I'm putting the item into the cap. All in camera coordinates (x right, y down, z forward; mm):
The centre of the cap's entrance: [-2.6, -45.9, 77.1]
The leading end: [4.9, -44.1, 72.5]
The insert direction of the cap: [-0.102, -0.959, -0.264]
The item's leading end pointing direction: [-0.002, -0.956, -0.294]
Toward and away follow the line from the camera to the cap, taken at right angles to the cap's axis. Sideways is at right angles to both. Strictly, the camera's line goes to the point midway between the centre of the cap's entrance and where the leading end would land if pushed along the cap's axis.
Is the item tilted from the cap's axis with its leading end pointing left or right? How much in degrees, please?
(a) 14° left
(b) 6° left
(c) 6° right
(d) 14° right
c
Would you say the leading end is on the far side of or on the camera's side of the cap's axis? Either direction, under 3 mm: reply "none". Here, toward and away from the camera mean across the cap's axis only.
camera's side
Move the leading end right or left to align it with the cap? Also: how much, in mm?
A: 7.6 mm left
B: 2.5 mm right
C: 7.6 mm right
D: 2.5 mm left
A
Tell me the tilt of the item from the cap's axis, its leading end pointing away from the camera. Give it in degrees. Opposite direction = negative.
-1
